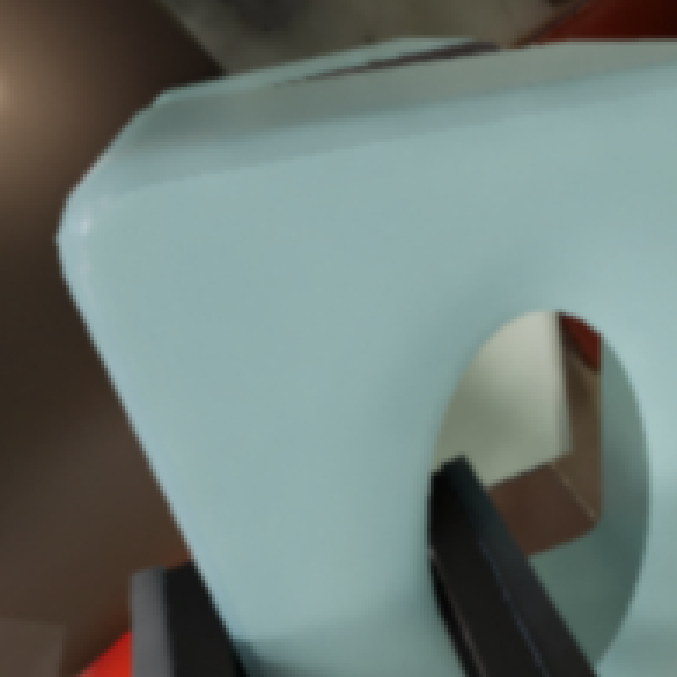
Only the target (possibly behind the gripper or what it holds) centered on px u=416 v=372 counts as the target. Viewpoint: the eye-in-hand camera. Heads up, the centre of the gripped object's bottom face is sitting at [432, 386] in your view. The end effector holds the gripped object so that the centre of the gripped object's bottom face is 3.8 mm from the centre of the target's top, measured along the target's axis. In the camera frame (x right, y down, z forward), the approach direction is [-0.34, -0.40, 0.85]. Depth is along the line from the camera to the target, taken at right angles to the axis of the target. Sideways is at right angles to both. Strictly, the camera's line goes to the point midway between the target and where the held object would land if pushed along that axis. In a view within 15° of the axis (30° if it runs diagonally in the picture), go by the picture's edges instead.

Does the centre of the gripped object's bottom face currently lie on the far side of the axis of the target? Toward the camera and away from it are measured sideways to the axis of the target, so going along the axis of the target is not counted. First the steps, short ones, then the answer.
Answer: Leading end at [432, 386], target at [416, 372]
Gap along the axis ≈ 3.8 mm
Pushed straight on, it lands at [428, 380]
Its miss has a component of 13.8 px away from the camera
Scale that way ≈ 3.0 px/mm
Offset = 13.8 / 3.0 = 4.6 mm
=> yes

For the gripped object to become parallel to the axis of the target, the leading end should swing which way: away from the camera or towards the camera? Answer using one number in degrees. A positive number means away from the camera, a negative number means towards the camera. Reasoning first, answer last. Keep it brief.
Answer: If it were straight, the gripped object would be seen about 33° from end-on
It's seen about 33° from end-on
Its tail end leans 33 - 33 = 0°
=> 0

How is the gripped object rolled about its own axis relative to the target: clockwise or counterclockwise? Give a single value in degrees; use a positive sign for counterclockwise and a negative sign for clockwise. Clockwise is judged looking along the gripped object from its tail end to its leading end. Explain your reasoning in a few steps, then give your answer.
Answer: Across its leading end, its midline runs from [227, 448] to [606, 335]
Matched to the target, that would run from [231, 459] to [606, 324]
So it's rolled about 4° clockwise
=> -4
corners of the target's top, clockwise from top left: [173, 246], [542, 144], [575, 453], [312, 562]
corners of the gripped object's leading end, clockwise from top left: [99, 111], [605, 35], [607, 531], [303, 650]
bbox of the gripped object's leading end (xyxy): [99, 35, 607, 650]
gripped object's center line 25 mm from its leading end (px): [465, 431]
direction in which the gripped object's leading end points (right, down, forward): [-0.34, -0.39, 0.86]
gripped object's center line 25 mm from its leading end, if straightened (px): [466, 432]
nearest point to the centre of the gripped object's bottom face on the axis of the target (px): [421, 378]
